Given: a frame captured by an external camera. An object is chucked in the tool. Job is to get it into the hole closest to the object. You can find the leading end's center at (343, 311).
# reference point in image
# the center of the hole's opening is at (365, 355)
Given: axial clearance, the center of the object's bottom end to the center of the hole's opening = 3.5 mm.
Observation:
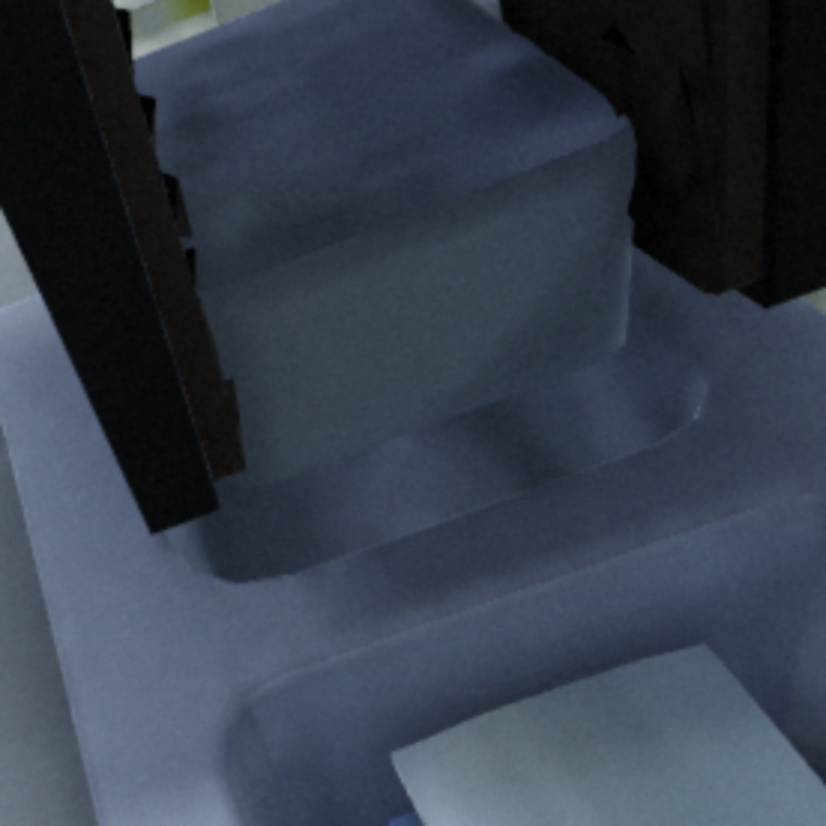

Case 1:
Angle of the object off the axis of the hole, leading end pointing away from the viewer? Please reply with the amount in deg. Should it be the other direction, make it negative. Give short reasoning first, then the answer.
If it were straight, the object would be seen about 55° from end-on
It's seen about 53° from end-on
Its back end leans 55 - 53 = 2° toward the viewer, so its leading end points away from the viewer
Final answer: 2
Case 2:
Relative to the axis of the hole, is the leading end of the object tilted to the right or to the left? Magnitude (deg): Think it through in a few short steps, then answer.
Leading end at (343, 311)
10 mm back along its center line: (326, 194)
If it were straight, that would be at (322, 192)
The difference has a component of 3.1 px to the right
At about 15.18 px/mm, that's 3.1 / 15.18 = 0.2 mm
Its back end leans asin(0.2 / 10) = 1° that way, so its leading end points to the left
Final answer: 1° left
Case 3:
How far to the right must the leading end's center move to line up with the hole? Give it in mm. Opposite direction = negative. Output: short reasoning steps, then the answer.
Leading end at (343, 311), hole at (365, 355)
Gap along the axis ≈ 3.5 mm
Pushed straight in, it lands at (350, 348)
Its miss has a component of 13.3 px to the left
Scale that way ≈ 13.68 px/mm
Offset = 13.3 / 13.68 = 1.0 mm
Final answer: 1.0
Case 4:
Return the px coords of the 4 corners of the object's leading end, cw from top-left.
(120, 270), (427, 152), (640, 364), (236, 515)
